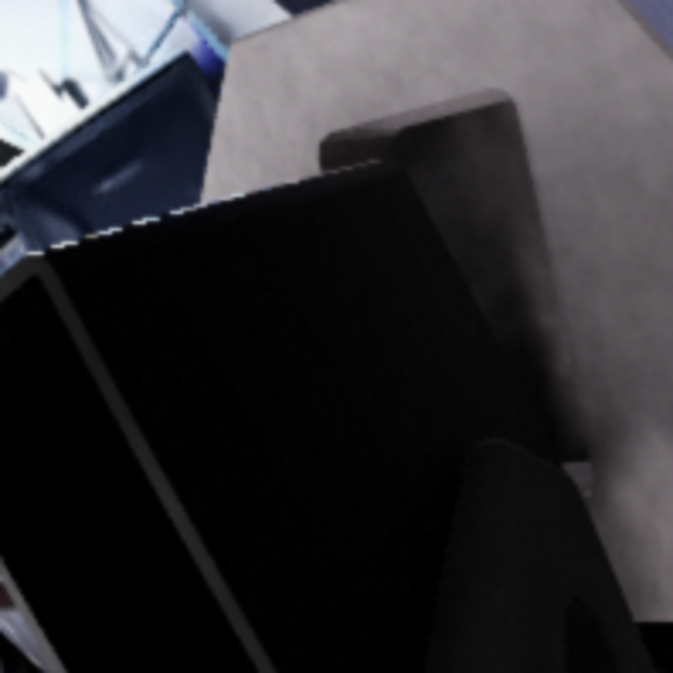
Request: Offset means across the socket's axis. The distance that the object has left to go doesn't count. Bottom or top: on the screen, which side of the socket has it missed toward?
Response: bottom

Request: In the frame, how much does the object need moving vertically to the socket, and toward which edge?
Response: 4.3 mm, toward the top edge

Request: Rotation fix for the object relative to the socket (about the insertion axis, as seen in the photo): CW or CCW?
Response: CW

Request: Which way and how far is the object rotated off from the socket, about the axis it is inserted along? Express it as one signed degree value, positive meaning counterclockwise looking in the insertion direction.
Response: +16°

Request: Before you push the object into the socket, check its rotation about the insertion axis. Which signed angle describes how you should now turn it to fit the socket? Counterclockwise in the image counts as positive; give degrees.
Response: -16°

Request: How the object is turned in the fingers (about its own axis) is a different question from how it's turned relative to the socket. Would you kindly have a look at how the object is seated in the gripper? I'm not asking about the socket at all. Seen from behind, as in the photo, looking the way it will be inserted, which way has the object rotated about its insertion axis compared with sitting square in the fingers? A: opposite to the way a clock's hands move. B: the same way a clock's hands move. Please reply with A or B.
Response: A

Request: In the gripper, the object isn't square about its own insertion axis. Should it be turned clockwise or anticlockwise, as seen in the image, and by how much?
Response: clockwise, 5°

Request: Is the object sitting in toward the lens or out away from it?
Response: out

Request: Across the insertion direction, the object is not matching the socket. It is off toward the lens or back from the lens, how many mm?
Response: Back from the lens, 5.8 mm.

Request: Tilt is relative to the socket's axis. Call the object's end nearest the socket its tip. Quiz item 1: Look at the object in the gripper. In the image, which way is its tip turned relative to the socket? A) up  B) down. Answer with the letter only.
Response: A

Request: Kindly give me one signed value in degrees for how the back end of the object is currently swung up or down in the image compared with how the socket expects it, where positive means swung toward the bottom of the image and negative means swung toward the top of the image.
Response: +4°

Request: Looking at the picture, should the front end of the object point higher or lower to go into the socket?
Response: lower
